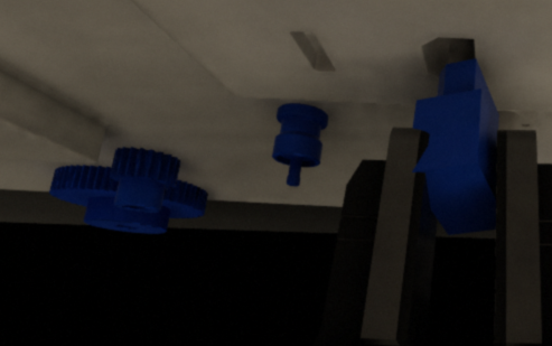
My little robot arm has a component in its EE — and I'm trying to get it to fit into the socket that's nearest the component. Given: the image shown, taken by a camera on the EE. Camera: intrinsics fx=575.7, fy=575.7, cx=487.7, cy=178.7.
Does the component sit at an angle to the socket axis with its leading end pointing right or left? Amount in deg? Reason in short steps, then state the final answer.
Leading end at [469, 91]
20 mm back along its center line: [463, 173]
If it were straight, that would be at [462, 188]
The difference has a component of 0.7 px left
At about 5.4 px/mm, that's 0.7 / 5.4 = 0.1 mm
Its back end leans asin(0.1 / 20) = 0° that way
Answer: 0 deg
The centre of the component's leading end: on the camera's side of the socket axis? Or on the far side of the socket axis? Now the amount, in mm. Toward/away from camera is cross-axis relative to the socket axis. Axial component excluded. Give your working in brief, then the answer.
Leading end at [469, 91], socket at [450, 61]
Gap along the axis ≈ 5.5 mm
Pushed straight in, it lands at [470, 66]
Its miss has a component of 3.3 px away from the camera
Scale that way ≈ 2.26 px/mm
Offset = 3.3 / 2.26 = 1.5 mm
Answer: Far side, 1.5 mm
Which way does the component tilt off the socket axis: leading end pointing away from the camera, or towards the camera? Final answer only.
Away
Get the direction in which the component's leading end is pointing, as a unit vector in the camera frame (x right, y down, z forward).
[0.03, -0.82, 0.57]
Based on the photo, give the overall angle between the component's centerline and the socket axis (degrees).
20 deg
